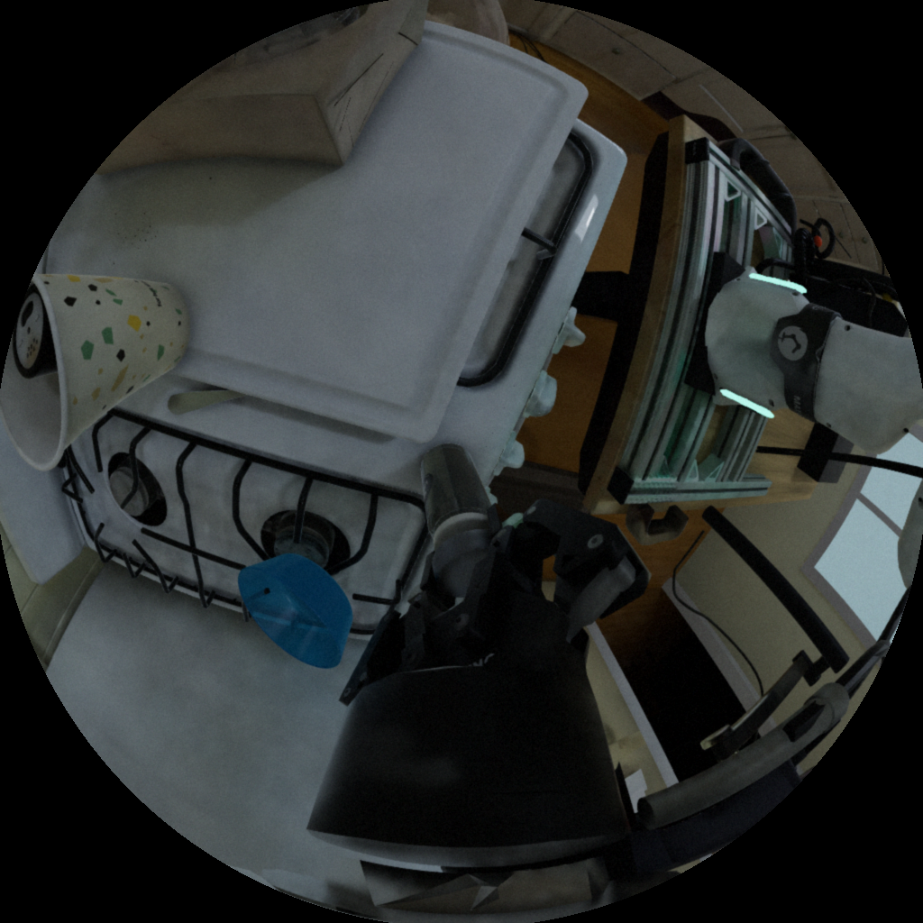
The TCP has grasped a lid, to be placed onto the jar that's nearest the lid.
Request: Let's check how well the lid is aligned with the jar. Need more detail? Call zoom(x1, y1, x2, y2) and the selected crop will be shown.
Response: zoom(410, 470, 530, 590)
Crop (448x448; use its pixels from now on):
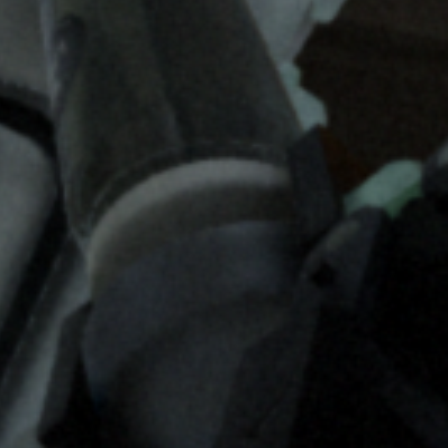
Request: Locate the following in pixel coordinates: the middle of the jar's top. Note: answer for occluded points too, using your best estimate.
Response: [215, 277]
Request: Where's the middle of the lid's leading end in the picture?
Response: [224, 321]
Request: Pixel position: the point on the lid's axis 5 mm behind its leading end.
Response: [233, 345]
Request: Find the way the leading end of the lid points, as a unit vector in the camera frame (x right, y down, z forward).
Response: [-0.25, -0.53, 0.81]
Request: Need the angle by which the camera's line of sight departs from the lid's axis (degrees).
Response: 52.3°
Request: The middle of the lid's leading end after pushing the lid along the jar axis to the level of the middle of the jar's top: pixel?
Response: [212, 278]
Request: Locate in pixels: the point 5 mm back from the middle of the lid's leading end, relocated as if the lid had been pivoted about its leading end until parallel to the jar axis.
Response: [231, 344]
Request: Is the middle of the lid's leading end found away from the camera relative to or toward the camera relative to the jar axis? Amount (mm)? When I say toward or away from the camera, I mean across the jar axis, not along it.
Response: 0.0 mm
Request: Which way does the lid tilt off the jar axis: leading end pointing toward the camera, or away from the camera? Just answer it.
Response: toward
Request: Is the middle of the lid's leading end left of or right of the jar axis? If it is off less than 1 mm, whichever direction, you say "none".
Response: none
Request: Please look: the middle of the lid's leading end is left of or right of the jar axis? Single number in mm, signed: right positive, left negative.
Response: -0.5
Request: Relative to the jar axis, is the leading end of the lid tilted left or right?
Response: left
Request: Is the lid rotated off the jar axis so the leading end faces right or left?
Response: left
